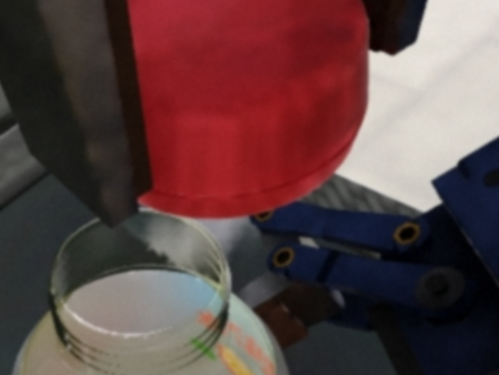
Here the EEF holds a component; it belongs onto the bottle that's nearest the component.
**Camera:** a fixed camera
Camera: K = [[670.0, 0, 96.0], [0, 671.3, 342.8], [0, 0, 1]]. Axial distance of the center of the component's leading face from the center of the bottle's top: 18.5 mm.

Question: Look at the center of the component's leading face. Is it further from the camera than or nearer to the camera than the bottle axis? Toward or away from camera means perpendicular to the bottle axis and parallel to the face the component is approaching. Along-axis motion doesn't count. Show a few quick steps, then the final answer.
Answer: Lower end at [223, 137], bottle at [136, 268]
Gap along the axis ≈ 18.5 mm
Pushed straight on, it lands at [218, 226]
Its miss has a component of 39.0 px further from the camera
Scale that way ≈ 4.24 px/mm
Offset = 39.0 / 4.24 = 9.2 mm
Final answer: Further
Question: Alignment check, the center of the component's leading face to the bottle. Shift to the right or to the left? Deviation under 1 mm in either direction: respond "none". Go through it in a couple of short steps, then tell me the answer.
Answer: Lower end at [223, 137], bottle at [136, 268]
Gap along the axis ≈ 18.5 mm
Pushed straight on, it lands at [218, 226]
Its miss has a component of 82.7 px to the right
Scale that way ≈ 5.9 px/mm
Offset = 82.7 / 5.9 = 14.0 mm
Final answer: Left
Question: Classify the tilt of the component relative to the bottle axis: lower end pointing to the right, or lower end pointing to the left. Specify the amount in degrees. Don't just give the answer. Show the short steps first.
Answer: Lower end at [223, 137]
10 mm back along its center line: [220, 78]
If it were straight, that would be at [226, 77]
The difference has a component of 5.6 px to the left
At about 7.28 px/mm, that's 5.6 / 7.28 = 0.8 mm
Its rear end leans asin(0.8 / 10) = 5° that way, so its lower end points to the right
Final answer: 5° right
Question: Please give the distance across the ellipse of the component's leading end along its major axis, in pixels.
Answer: 254
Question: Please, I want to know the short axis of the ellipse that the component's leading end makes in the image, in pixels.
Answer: 157
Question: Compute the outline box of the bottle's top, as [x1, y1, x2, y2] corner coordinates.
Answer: [49, 207, 226, 338]
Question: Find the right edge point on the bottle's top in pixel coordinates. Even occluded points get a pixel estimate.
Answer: [227, 265]
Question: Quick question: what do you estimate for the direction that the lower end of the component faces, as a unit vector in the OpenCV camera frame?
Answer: [0.19, 0.59, 0.79]
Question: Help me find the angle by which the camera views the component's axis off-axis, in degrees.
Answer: 53
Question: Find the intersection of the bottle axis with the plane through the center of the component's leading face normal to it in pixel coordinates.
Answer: [129, 182]
